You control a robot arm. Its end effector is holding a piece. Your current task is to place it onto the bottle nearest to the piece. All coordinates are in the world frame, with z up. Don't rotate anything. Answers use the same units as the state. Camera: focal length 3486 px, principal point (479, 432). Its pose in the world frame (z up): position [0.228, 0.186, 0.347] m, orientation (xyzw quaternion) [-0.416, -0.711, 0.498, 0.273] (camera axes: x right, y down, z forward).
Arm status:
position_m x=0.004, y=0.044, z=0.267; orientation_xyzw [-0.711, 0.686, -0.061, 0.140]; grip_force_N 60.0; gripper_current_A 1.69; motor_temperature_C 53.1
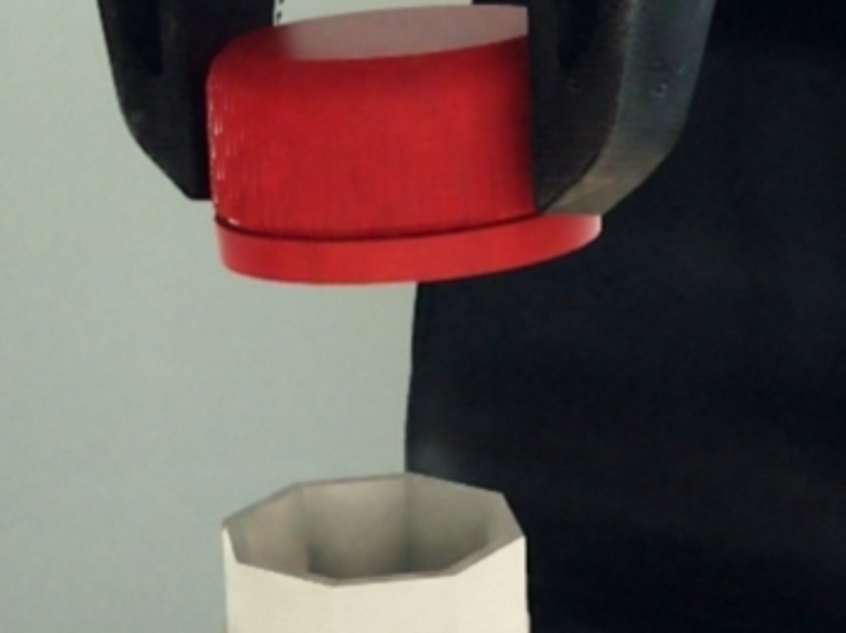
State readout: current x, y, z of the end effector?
x=0.004, y=0.044, z=0.267
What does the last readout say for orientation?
[-0.711, 0.686, -0.061, 0.140]
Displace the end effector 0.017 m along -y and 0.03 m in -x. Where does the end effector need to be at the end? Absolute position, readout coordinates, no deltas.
x=-0.026, y=0.027, z=0.267
